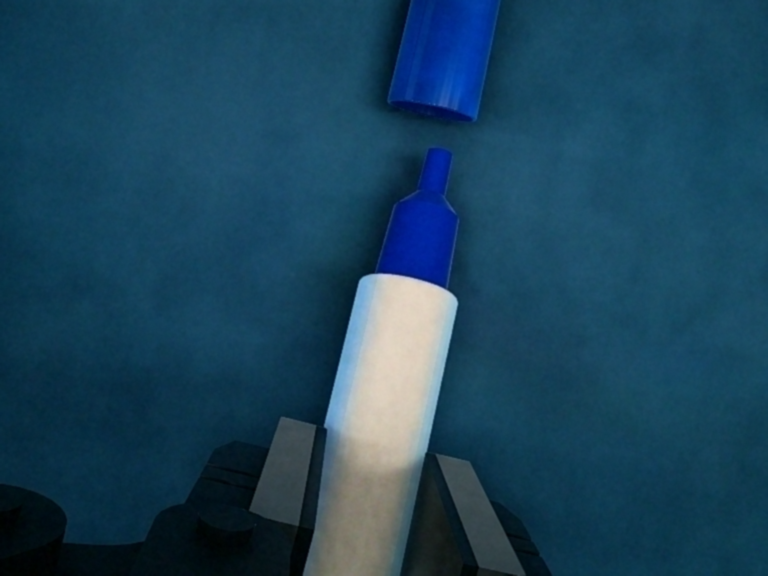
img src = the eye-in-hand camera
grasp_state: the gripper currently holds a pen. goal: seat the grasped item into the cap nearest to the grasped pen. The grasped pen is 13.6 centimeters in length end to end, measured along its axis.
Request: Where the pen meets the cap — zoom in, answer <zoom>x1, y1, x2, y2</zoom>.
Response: <zoom>300, 60, 570, 330</zoom>
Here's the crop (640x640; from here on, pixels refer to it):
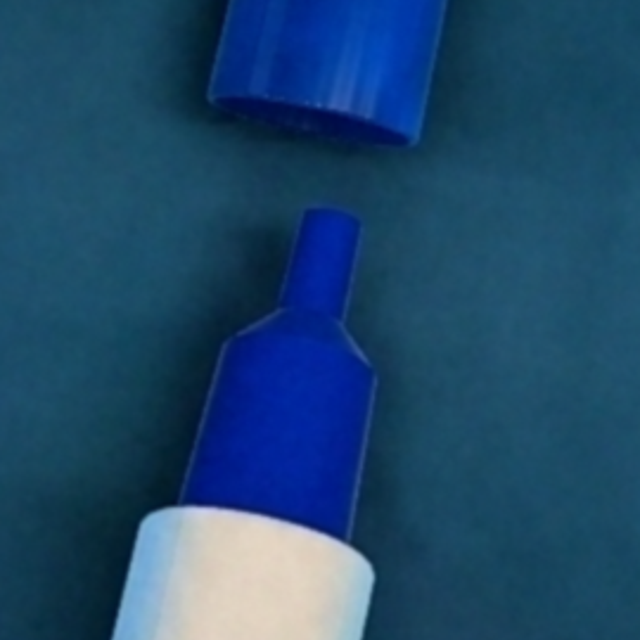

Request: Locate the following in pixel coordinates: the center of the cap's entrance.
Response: (311, 122)

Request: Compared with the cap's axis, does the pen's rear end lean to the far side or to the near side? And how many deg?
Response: 20 degrees to the near side

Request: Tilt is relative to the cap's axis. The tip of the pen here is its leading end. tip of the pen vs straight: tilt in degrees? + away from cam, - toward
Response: +20°

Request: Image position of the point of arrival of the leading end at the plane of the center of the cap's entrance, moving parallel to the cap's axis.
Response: (353, 125)

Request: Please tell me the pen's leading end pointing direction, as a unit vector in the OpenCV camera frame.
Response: [0.22, -0.95, 0.24]

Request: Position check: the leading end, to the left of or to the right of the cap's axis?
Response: right

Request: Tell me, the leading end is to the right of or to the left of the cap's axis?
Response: right

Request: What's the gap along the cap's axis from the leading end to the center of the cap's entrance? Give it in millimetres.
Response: 6.3 mm

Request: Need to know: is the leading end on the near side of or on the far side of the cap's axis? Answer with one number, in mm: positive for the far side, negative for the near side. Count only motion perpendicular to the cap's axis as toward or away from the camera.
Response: -2.8

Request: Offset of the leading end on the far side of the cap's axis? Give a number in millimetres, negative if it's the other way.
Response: -2.8
